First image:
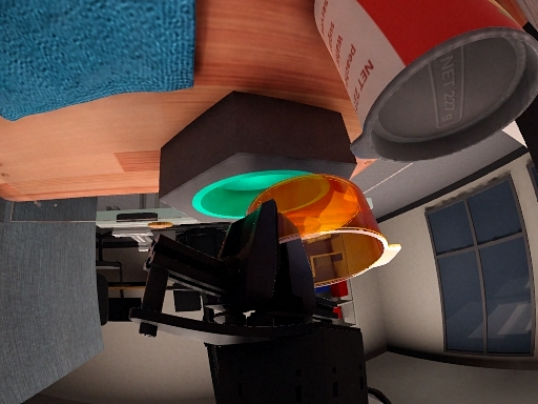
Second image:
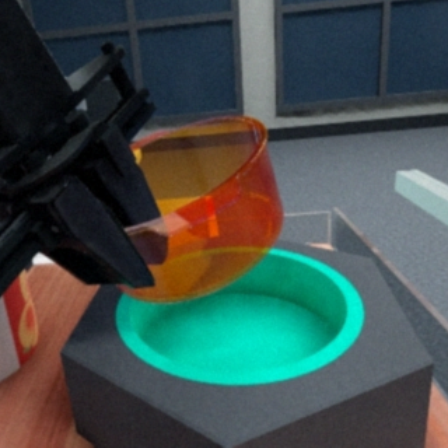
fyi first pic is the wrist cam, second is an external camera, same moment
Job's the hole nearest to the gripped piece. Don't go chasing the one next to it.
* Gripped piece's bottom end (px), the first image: (305, 212)
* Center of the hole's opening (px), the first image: (262, 200)
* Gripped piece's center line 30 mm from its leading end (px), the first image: (313, 254)
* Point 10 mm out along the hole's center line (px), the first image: (264, 214)
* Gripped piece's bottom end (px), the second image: (197, 242)
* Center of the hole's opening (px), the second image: (234, 298)
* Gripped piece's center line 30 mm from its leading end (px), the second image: (170, 186)
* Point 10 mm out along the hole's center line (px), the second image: (233, 275)
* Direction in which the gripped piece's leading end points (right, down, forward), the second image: [0.40, 0.82, 0.41]
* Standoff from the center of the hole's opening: 13.8 mm
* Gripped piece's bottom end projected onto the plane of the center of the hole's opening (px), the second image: (200, 270)
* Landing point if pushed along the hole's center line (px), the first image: (302, 192)

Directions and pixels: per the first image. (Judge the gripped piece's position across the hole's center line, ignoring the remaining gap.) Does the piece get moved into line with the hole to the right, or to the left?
left

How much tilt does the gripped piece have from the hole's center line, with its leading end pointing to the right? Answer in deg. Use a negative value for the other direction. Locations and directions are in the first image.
1

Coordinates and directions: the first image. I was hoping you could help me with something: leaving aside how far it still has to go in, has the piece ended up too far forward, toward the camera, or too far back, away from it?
forward

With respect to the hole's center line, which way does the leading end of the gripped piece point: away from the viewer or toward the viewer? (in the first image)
Away

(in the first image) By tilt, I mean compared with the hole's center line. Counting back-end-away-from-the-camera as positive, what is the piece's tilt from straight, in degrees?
-20 degrees
